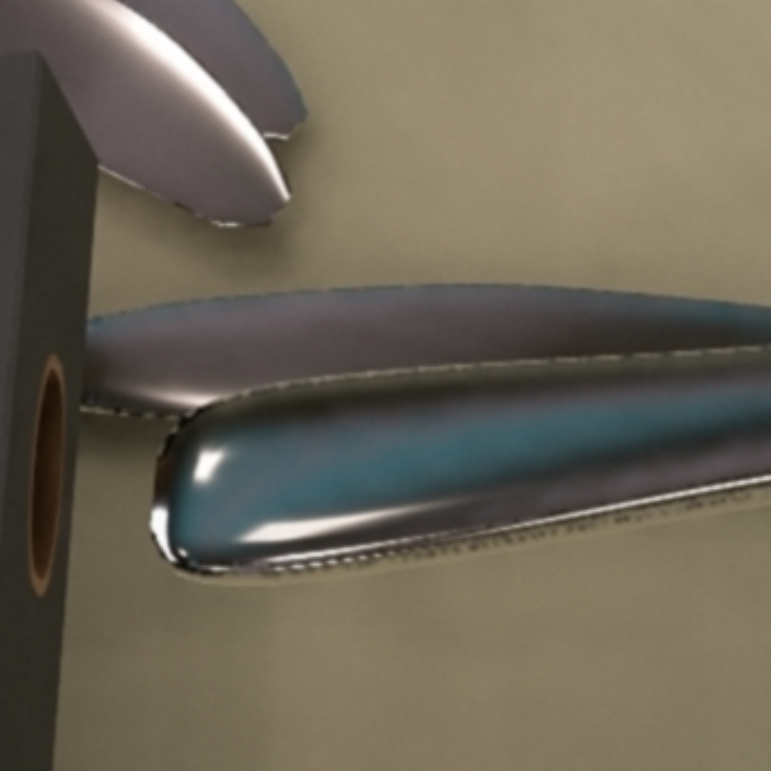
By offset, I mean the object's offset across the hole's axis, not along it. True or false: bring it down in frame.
False
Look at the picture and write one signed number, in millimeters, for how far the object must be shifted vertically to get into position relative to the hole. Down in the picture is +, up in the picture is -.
-3.0 mm
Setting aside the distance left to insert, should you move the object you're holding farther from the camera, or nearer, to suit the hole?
Nearer
